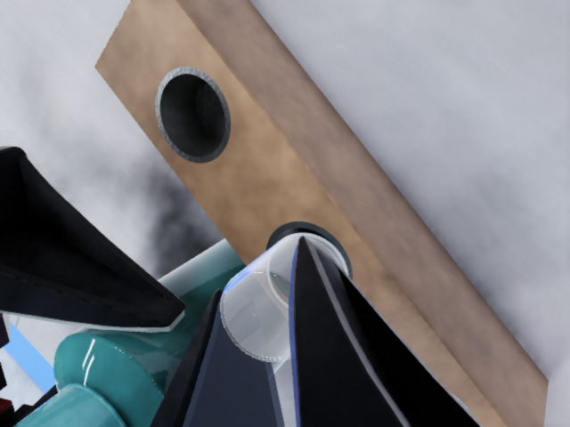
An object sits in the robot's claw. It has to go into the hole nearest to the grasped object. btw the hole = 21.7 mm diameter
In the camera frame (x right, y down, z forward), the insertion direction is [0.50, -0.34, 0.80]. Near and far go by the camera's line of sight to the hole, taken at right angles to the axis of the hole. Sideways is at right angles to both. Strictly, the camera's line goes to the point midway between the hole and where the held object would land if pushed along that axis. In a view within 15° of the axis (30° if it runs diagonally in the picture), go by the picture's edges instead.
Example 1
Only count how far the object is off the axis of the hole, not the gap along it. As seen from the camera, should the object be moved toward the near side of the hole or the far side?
far
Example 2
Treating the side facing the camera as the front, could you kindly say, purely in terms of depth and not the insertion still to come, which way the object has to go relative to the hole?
Toward the back
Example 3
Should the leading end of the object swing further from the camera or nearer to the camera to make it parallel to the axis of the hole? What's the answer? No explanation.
nearer
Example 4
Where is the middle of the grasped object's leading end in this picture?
[306, 274]
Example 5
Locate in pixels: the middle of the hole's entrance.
[307, 267]
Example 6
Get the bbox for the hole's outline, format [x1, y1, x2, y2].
[271, 227, 346, 304]
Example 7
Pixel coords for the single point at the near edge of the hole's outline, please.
[332, 243]
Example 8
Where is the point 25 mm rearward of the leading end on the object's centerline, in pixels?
[263, 317]
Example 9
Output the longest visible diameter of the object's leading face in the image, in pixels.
87 px
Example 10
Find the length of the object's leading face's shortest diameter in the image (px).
76 px
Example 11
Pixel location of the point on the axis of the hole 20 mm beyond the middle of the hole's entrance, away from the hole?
[266, 305]
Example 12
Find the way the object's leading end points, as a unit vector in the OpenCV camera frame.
[0.37, -0.22, 0.90]
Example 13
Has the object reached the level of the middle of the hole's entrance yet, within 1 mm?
no
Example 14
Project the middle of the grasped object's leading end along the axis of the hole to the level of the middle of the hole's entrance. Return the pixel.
[321, 259]
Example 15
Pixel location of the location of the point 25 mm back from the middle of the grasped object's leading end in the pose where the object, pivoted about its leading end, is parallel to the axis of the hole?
[247, 330]
